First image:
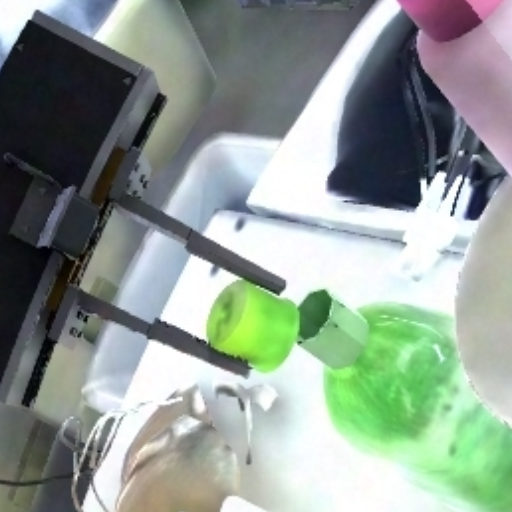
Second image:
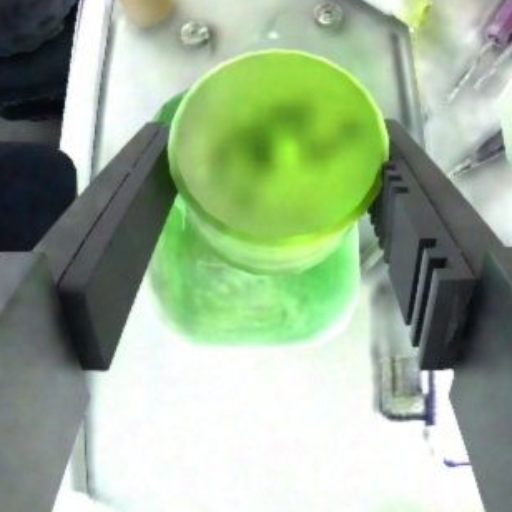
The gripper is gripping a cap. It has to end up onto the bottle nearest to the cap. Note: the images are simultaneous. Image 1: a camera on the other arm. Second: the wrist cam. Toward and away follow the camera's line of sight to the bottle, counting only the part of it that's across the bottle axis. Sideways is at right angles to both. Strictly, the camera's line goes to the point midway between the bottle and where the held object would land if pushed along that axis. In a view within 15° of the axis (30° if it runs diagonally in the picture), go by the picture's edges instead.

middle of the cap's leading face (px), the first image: [275, 336]
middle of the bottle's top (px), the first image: [311, 314]
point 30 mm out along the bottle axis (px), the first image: [273, 285]
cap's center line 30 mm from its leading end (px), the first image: [233, 312]
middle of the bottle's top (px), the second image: [203, 137]
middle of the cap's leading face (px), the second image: [271, 189]
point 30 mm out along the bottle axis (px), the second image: [168, 71]
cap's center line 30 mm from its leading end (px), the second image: [267, 134]
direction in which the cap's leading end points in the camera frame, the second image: [0.02, 0.17, 0.99]
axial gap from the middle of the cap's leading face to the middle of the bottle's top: 4 mm
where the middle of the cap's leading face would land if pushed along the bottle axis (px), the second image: [273, 195]
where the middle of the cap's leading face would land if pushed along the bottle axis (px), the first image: [280, 340]

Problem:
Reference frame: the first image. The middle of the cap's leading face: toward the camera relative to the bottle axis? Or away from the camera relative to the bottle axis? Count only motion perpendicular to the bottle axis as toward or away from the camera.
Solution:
away

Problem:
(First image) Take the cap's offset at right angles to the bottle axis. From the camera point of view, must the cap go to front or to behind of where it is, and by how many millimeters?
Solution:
To front, 11 mm

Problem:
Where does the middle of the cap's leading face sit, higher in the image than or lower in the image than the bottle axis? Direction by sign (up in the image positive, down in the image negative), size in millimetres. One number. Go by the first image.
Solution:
-18

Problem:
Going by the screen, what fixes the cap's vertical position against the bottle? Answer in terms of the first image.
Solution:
Bring it higher

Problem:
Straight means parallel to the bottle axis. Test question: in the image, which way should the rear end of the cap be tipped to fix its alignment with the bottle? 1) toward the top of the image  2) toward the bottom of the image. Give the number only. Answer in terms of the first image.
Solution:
1

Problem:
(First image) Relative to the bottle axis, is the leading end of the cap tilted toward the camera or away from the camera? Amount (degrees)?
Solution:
0°
